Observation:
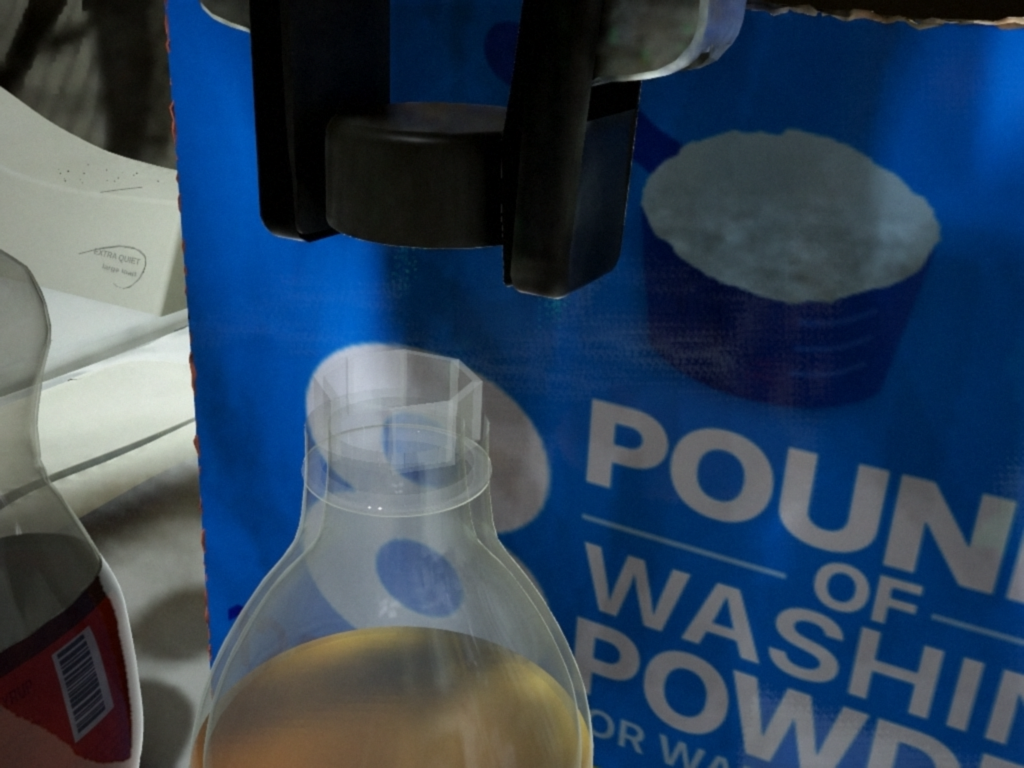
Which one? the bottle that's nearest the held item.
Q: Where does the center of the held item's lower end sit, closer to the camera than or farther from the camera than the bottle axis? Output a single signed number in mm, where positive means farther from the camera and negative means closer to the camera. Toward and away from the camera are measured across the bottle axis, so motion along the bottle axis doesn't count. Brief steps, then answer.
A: Leading end at (441, 219), bottle at (398, 377)
Gap along the axis ≈ 25.6 mm
Pushed straight on, it lands at (436, 397)
Its miss has a component of 19.4 px closer to the camera
Scale that way ≈ 2.71 px/mm
Offset = 19.4 / 2.71 = 7.2 mm
=> -7.2

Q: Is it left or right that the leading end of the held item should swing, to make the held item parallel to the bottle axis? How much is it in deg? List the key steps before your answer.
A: Leading end at (441, 219)
10 mm back along its center line: (441, 142)
If it were straight, that would be at (443, 143)
The difference has a component of 1.9 px left
At about 7.82 px/mm, that's 1.9 / 7.82 = 0.2 mm
Its top leans asin(0.2 / 10) = 1° that way, so its leading end points right
=> Left, 1 deg
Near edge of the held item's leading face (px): (443, 249)
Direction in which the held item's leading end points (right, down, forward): [-0.03, 0.92, 0.38]
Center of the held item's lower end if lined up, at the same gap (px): (400, 205)
